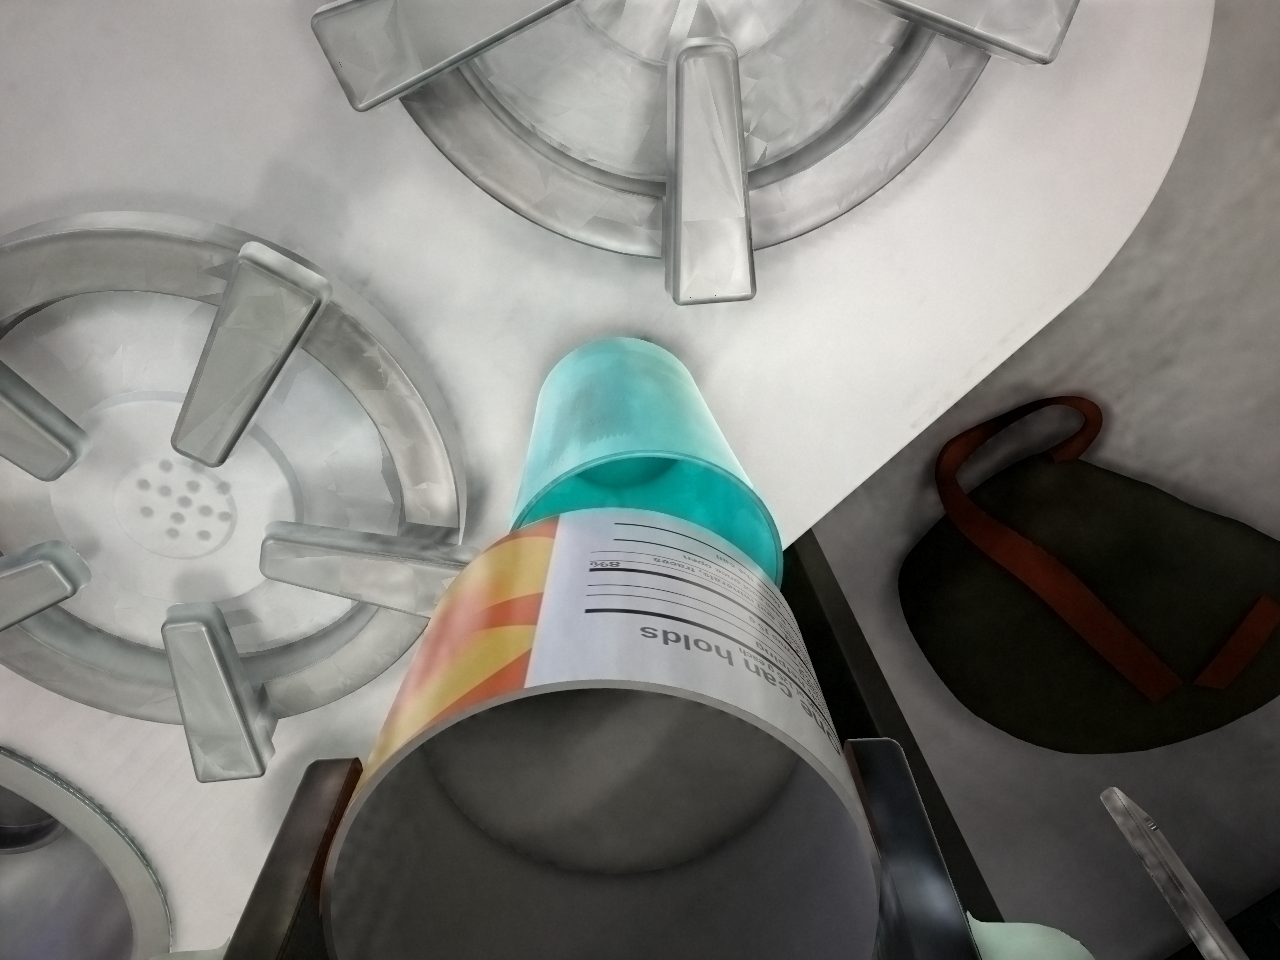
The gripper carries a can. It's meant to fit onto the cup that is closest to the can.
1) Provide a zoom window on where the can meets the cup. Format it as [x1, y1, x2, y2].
[270, 230, 1000, 960]
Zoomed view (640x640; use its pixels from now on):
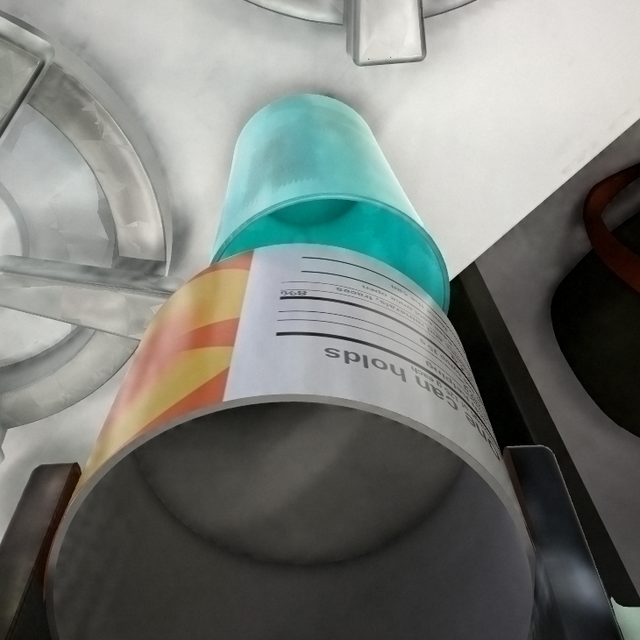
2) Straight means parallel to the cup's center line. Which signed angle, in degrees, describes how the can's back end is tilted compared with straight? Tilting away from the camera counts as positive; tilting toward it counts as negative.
-10.6°
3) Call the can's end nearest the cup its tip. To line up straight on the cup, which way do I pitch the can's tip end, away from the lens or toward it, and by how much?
Toward the lens, 10.6°
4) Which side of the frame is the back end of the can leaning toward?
Left
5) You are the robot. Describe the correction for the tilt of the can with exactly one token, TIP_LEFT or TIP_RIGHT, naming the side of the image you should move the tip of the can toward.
TIP_LEFT
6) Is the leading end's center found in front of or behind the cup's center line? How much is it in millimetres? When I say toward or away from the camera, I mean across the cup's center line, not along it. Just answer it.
behind, 14 mm
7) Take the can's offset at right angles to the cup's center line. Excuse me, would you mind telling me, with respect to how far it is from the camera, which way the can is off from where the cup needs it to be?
Too far from the camera
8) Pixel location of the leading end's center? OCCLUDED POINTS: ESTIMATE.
(301, 400)
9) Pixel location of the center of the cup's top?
(327, 306)
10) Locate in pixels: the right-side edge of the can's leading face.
(470, 384)
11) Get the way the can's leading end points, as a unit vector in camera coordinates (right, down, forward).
[-0.01, -0.31, 0.95]
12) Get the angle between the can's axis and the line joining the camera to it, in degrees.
30.0°
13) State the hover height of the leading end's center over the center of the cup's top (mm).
10 mm
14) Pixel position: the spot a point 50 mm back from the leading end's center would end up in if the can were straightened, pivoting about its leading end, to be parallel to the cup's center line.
(322, 633)
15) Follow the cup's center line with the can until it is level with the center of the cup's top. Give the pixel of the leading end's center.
(298, 368)
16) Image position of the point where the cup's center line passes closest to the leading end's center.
(331, 335)
